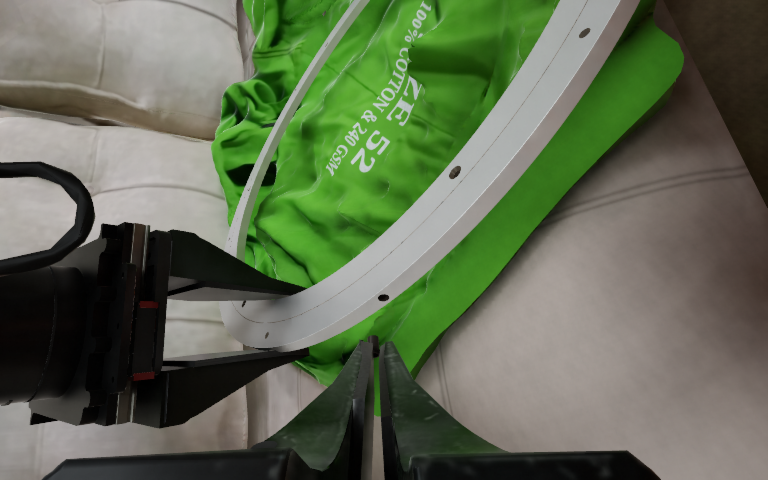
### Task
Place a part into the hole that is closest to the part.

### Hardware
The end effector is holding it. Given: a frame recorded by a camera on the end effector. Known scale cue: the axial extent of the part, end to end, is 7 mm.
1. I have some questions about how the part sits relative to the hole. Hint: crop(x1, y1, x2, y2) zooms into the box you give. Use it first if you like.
crop(330, 280, 440, 390)
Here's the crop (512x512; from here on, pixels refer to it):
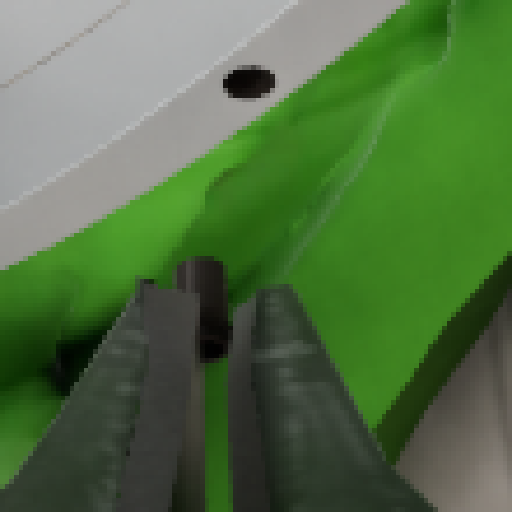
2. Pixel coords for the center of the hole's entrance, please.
[249, 83]
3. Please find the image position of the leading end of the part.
[200, 271]
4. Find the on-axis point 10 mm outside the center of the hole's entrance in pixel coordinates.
[258, 183]
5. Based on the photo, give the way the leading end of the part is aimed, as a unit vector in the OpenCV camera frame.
[-0.07, -0.70, 0.71]
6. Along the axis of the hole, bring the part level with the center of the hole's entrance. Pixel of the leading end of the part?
[191, 130]
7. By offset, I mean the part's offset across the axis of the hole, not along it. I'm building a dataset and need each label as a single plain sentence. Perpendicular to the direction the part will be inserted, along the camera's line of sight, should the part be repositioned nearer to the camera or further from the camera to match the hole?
It should be repositioned nearer to the camera.
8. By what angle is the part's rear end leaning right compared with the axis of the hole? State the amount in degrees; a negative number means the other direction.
0
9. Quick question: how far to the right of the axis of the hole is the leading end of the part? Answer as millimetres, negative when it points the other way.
-5.2
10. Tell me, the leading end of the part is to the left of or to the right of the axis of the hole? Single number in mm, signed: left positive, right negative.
+5.2
